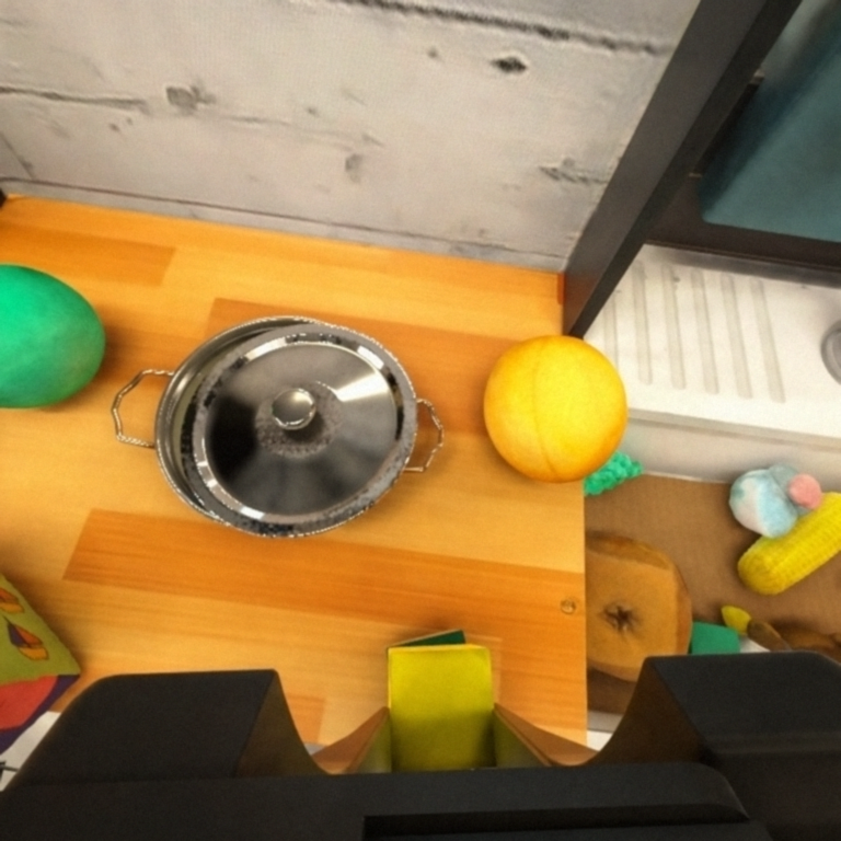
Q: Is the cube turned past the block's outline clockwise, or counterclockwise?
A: clockwise
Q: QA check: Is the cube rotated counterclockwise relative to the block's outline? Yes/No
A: No
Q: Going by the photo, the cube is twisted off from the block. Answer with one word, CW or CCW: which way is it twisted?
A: CW
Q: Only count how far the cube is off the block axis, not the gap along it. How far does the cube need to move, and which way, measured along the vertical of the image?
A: 2.9 mm toward the top
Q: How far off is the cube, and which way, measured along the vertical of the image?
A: 2.9 mm toward the bottom
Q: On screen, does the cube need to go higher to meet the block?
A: Yes
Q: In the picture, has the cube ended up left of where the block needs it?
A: Yes
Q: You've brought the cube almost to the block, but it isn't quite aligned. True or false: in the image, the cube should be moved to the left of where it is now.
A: False
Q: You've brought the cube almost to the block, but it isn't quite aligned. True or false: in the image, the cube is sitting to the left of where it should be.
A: True
